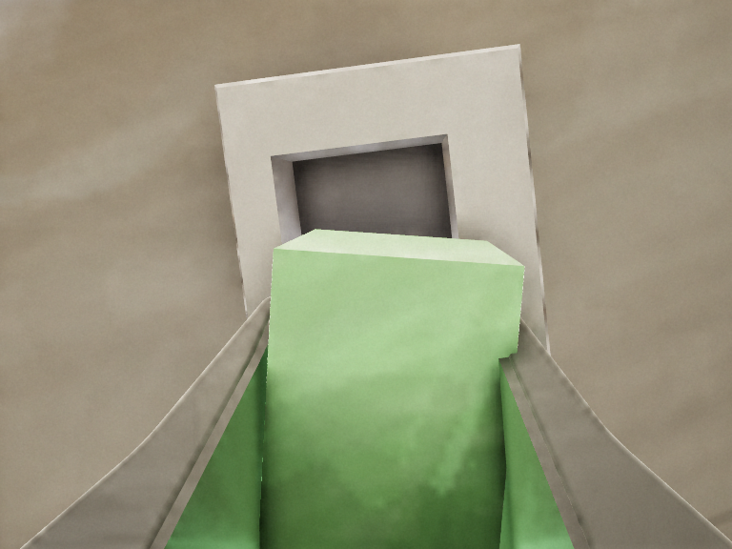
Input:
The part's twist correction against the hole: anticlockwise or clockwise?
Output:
The twist correction is anticlockwise.
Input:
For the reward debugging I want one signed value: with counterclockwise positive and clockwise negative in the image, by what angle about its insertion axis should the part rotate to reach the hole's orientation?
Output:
11°
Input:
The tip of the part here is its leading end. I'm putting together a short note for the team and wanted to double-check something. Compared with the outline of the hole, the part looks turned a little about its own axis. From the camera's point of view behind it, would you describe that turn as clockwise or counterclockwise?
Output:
Clockwise
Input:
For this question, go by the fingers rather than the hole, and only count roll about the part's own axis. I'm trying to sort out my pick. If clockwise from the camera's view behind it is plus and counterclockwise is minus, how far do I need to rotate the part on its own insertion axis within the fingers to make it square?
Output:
-6°
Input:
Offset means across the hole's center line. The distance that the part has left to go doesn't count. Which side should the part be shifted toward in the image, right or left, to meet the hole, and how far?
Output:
Left, 3.0 mm
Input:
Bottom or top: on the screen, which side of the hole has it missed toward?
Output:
bottom
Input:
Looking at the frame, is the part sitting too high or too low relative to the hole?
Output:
Too low
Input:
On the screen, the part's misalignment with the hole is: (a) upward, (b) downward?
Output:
(b) downward
